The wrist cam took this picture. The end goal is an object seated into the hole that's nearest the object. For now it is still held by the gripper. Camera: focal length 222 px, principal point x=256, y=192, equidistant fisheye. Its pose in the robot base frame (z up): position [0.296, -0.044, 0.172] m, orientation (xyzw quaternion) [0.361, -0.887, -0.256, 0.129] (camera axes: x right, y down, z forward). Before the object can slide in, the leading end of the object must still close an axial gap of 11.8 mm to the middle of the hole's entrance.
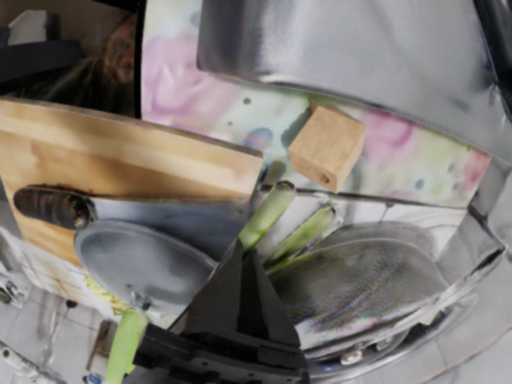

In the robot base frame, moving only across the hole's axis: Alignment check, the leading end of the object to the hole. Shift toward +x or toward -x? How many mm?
-x, 5.4 mm
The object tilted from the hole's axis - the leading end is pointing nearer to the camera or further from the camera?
nearer
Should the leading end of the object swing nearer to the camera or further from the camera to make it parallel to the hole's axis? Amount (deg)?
further, 14.6°
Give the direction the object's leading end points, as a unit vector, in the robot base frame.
[0.12, -0.95, -0.30]
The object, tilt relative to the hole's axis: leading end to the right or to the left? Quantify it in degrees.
right, 1.3°
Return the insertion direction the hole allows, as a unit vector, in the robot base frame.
[0.00, -0.86, -0.51]
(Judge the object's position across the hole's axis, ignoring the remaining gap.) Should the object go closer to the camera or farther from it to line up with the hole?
Closer
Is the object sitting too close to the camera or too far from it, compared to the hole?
Too far
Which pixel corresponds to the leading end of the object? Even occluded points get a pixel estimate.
x=291, y=182
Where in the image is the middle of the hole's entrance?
x=318, y=175
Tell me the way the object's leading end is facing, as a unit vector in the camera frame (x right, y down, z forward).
[0.57, -0.81, -0.14]
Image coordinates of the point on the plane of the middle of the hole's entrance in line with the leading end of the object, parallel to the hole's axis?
x=301, y=168
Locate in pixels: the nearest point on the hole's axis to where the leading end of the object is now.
x=308, y=190
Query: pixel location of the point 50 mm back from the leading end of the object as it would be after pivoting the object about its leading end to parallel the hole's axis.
x=245, y=246
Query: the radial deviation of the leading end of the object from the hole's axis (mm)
14.2 mm
